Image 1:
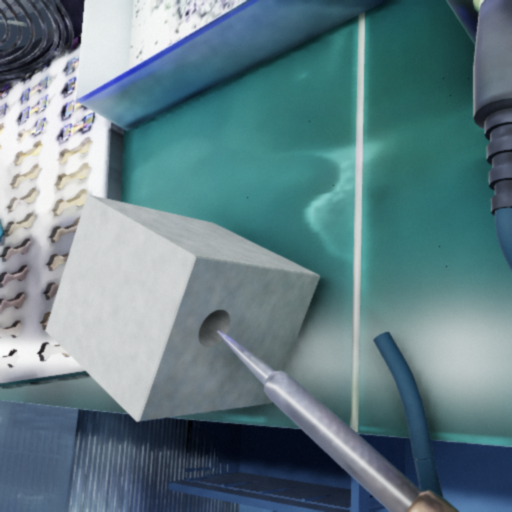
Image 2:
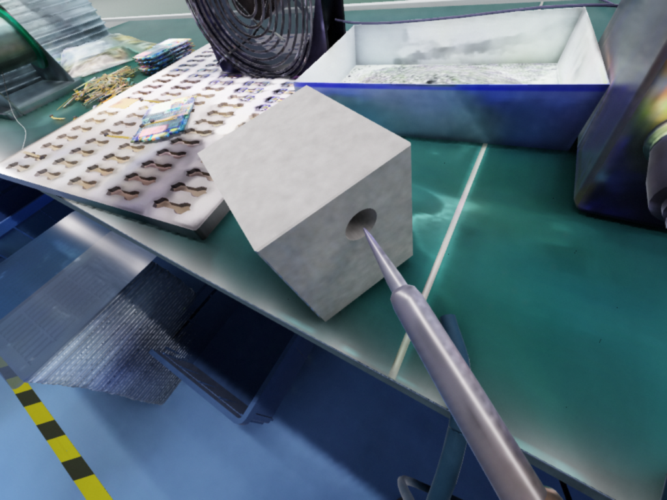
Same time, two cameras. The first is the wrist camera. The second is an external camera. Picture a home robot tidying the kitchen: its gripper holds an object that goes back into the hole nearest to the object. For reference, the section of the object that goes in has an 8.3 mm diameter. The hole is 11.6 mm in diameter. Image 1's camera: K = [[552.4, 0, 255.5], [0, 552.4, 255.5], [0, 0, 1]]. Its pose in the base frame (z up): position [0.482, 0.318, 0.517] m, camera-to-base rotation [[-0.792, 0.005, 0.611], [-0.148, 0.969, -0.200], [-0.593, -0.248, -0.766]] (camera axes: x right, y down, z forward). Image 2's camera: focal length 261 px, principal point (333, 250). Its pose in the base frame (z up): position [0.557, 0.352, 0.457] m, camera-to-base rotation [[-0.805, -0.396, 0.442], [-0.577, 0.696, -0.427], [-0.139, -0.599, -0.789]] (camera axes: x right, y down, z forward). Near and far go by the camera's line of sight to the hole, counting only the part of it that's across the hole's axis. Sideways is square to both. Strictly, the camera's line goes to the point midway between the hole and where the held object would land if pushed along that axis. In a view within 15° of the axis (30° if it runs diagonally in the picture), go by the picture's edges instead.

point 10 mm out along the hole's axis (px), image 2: (382, 245)
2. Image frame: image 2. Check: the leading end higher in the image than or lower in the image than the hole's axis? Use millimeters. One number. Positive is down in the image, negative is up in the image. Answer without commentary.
0.2
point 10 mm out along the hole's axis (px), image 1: (238, 344)
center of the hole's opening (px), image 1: (214, 328)
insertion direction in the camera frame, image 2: [-0.54, -0.62, 0.57]
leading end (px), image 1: (218, 330)
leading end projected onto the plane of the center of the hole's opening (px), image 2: (361, 225)
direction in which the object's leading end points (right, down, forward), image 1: [-0.70, -0.54, 0.47]
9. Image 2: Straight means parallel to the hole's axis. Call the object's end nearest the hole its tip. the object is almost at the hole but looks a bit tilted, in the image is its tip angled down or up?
its tip is angled up.
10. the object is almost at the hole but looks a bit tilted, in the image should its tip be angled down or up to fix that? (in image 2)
its tip should be angled down.
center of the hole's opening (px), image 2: (361, 225)
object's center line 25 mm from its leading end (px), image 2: (408, 302)
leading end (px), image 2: (363, 228)
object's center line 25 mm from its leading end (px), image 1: (281, 388)
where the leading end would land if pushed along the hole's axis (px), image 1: (215, 328)
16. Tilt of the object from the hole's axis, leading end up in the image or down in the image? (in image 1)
up
